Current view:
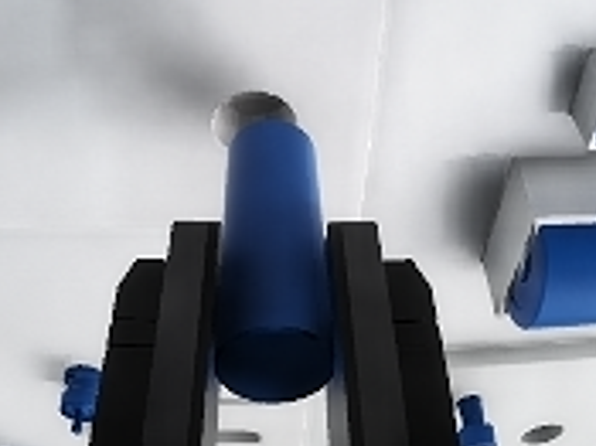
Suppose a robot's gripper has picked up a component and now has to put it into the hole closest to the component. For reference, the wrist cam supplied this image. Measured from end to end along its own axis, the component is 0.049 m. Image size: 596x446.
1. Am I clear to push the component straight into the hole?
No. Swing the component's tail end 8° away from the camera, pivoting on its leading end. Shift the component 3.2 mm left and 4.8 mm away from the camera. Then slide it straight in.
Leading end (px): (271, 156)
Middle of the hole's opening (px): (254, 125)
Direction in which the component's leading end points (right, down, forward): [0.04, -0.56, 0.83]
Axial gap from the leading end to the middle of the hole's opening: 14.5 mm
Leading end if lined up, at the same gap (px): (254, 175)
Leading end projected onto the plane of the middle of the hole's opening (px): (270, 106)
